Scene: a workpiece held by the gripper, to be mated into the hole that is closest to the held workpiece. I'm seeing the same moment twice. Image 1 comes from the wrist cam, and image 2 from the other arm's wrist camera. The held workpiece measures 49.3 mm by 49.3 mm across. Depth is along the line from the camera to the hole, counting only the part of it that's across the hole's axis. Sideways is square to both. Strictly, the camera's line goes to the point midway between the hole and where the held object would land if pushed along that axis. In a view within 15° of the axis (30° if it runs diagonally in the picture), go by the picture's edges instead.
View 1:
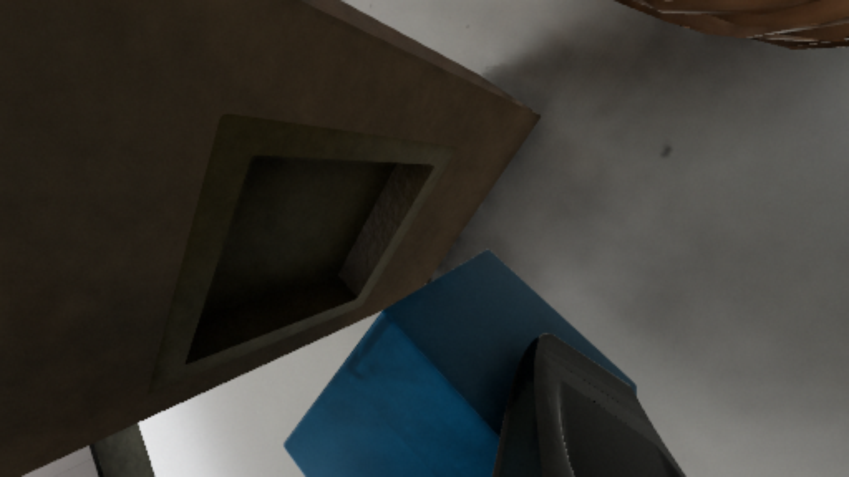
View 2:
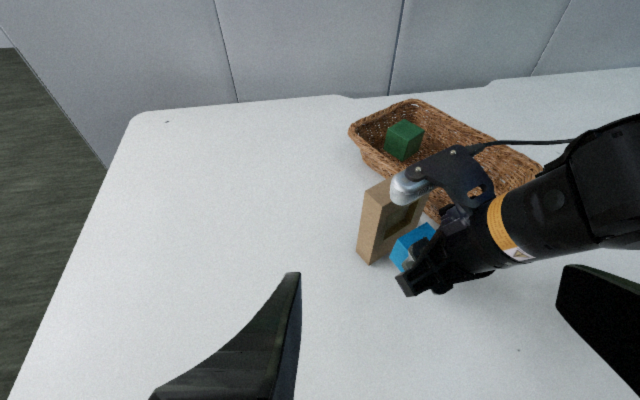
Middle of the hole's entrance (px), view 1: (324, 253)
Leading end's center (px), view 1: (394, 336)
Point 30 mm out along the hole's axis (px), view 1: (406, 345)
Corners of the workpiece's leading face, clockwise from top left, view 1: (382, 308), (488, 247), (401, 349), (280, 445)
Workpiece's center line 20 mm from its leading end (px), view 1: (451, 398)
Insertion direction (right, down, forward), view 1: [-0.68, -0.64, 0.35]
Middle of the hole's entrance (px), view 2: (400, 220)
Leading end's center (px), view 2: (407, 239)
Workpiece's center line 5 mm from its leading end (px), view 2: (409, 242)
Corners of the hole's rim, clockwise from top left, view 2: (389, 217), (419, 198), (410, 223), (382, 241)
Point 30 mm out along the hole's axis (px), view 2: (417, 235)
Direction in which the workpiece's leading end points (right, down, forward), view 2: [-0.52, -0.69, 0.50]
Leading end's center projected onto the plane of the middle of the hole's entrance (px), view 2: (394, 227)
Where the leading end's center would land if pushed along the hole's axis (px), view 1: (337, 272)

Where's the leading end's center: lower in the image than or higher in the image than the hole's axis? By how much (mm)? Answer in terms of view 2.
12.6 mm lower

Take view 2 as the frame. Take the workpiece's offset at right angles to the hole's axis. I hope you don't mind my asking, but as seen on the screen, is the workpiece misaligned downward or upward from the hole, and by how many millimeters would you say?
Downward, 12.6 mm

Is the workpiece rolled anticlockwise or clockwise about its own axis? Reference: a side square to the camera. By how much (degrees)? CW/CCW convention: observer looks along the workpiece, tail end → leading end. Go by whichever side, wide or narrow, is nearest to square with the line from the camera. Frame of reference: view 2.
31° clockwise

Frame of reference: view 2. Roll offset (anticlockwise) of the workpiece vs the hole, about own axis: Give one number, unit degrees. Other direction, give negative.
0
